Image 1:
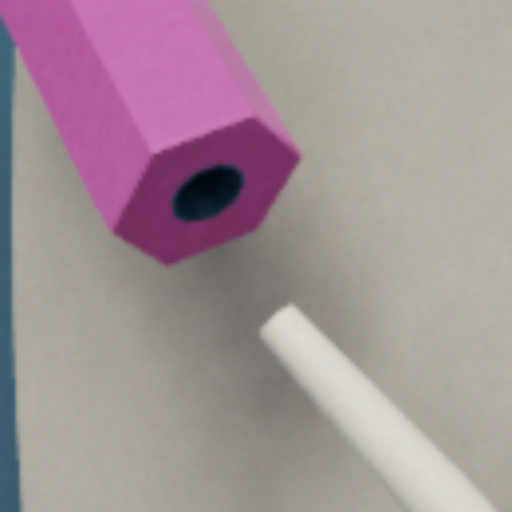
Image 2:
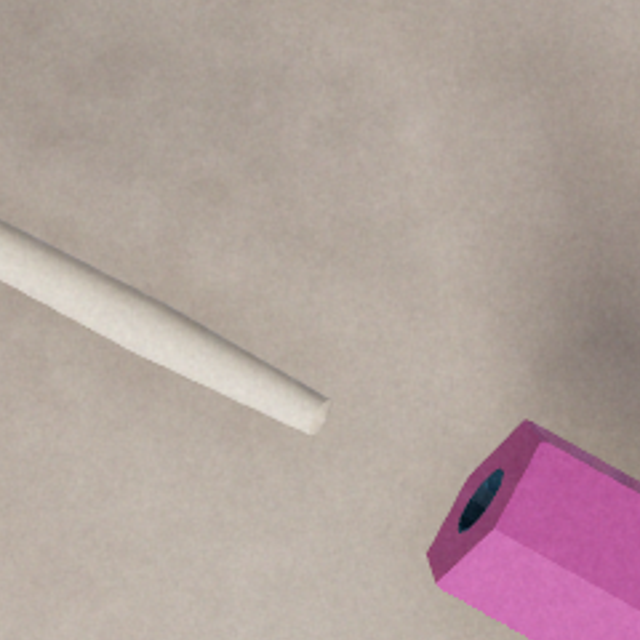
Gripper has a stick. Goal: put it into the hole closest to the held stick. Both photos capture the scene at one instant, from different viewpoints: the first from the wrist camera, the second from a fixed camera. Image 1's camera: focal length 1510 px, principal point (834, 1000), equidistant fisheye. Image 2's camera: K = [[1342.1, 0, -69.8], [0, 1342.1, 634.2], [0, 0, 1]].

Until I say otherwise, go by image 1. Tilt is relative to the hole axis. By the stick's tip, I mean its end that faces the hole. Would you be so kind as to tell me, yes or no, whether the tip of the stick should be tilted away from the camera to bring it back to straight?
Yes
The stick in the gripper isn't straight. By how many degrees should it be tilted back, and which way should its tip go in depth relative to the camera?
23°, tip away from the camera
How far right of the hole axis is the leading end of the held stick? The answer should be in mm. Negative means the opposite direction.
-0.3
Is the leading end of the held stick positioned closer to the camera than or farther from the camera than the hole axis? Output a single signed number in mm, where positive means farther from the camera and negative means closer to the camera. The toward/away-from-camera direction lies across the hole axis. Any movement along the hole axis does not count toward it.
-1.6
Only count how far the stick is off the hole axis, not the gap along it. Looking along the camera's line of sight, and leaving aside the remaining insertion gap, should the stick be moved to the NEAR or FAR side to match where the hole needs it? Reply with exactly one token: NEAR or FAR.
FAR
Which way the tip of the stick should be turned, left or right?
It should be turned to the right.
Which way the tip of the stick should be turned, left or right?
It should be turned to the right.
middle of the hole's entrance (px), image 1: (207, 193)
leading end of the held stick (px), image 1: (272, 316)
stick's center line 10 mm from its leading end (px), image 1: (363, 415)
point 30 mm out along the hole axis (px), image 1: (376, 485)
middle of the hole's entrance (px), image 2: (480, 501)
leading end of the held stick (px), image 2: (325, 419)
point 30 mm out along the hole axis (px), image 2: (160, 321)
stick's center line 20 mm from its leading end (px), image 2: (130, 317)
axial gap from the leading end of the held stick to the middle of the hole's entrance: 14.5 mm
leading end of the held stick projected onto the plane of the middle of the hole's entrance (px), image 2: (482, 507)
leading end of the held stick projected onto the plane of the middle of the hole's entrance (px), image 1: (197, 184)
